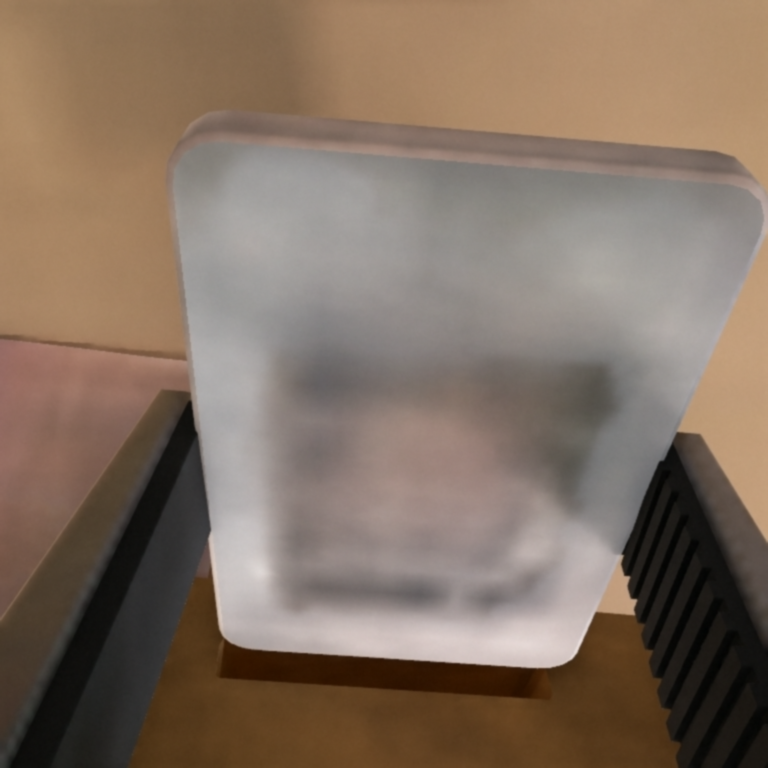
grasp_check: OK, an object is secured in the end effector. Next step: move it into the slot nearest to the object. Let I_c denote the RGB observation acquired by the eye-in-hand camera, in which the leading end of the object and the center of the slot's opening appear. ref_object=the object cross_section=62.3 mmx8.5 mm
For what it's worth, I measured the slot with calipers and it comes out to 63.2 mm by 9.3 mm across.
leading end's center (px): (396, 640)
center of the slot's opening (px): (388, 666)
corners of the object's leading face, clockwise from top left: (240, 610), (551, 631), (558, 671), (232, 650)
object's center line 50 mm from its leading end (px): (428, 442)
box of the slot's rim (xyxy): [214, 632, 553, 700]
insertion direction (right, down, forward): [-0.20, 0.80, 0.56]
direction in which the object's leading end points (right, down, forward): [-0.08, 0.77, 0.63]
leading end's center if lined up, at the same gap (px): (397, 640)
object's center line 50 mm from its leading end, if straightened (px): (468, 428)
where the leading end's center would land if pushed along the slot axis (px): (387, 666)

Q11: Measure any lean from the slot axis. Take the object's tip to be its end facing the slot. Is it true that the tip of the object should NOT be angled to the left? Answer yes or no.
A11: no

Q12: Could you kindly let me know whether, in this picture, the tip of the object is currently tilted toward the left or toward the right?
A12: The tip is tilted toward the right.

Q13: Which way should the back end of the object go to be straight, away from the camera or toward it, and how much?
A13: Away from the camera, 6.5 degrees.

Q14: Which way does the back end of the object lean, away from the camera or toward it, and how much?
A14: Toward the camera, 6.5 degrees.

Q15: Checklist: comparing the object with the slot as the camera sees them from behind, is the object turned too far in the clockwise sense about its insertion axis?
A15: Yes

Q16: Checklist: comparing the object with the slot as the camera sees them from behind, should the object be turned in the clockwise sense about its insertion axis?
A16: No
